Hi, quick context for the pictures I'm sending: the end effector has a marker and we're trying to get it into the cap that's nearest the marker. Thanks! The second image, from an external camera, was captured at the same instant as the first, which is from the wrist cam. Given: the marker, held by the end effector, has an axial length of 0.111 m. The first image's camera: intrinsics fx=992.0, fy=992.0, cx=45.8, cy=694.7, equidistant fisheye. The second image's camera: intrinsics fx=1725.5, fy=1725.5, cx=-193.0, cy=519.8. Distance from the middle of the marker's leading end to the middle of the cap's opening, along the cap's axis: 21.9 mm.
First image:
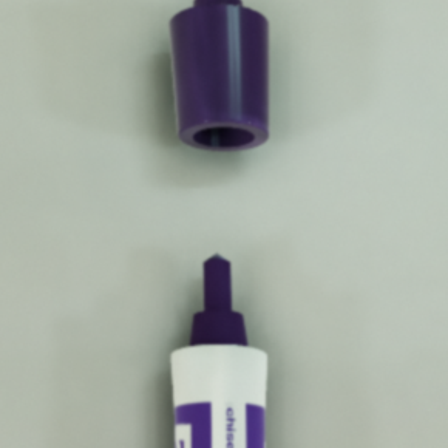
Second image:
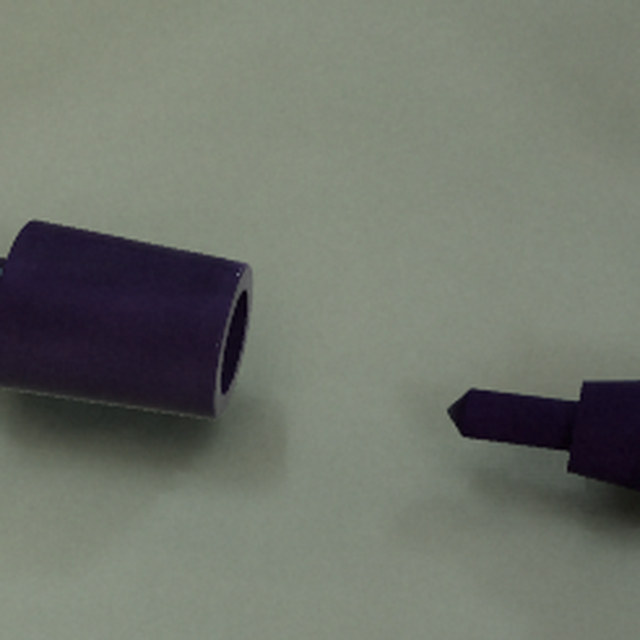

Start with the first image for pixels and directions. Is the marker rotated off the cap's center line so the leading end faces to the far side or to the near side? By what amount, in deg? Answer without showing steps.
4° to the far side

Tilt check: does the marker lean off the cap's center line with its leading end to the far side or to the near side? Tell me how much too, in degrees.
4° to the far side

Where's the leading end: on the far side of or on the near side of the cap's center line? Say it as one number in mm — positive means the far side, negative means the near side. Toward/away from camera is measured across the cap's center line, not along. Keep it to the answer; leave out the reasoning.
2.4
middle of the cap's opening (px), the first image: (223, 137)
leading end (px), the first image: (216, 252)
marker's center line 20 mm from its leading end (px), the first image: (219, 359)
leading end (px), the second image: (445, 410)
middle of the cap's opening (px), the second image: (234, 342)
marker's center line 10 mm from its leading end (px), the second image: (552, 423)
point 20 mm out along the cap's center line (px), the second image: (432, 377)
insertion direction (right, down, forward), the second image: [-0.91, -0.21, 0.36]
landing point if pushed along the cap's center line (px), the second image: (228, 370)
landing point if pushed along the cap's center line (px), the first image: (213, 141)
